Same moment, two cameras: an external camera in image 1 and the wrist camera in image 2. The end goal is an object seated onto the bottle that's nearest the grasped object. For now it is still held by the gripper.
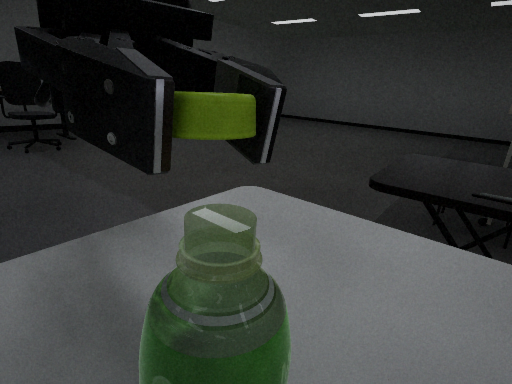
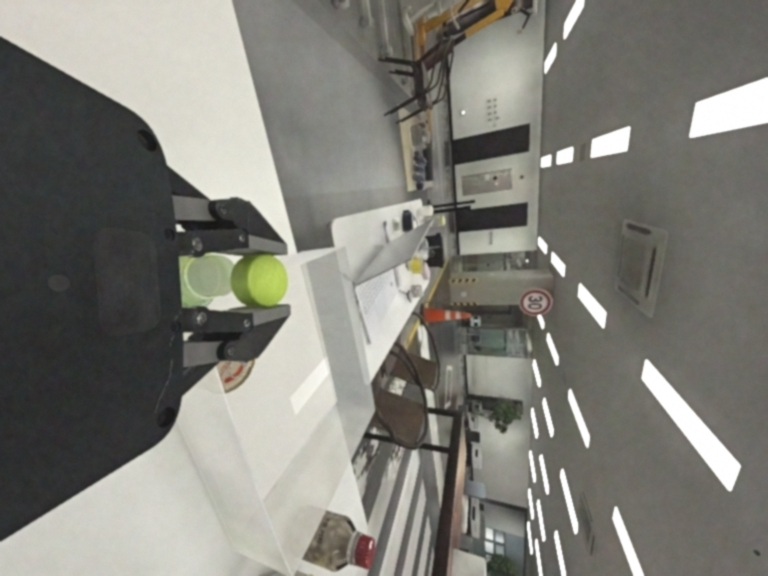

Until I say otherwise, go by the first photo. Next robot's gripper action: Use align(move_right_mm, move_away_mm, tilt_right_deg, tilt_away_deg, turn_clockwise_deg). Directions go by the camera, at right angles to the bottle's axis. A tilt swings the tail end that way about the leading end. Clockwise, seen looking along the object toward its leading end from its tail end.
align(4.7, 0.3, 2, -3, 0)
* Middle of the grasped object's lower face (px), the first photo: [208, 133]
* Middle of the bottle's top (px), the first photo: [221, 217]
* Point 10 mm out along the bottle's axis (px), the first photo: [221, 190]
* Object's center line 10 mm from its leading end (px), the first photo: [208, 100]
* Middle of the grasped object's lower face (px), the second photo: [254, 281]
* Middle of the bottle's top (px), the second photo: [220, 275]
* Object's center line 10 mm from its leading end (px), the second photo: [267, 280]
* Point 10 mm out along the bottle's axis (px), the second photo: [232, 274]
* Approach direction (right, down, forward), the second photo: [-0.93, 0.03, 0.36]
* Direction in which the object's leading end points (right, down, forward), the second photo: [-0.91, 0.02, 0.40]
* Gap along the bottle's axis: 29 mm
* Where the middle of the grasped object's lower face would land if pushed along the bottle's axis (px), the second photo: [217, 282]
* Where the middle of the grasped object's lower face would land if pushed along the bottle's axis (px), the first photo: [207, 217]
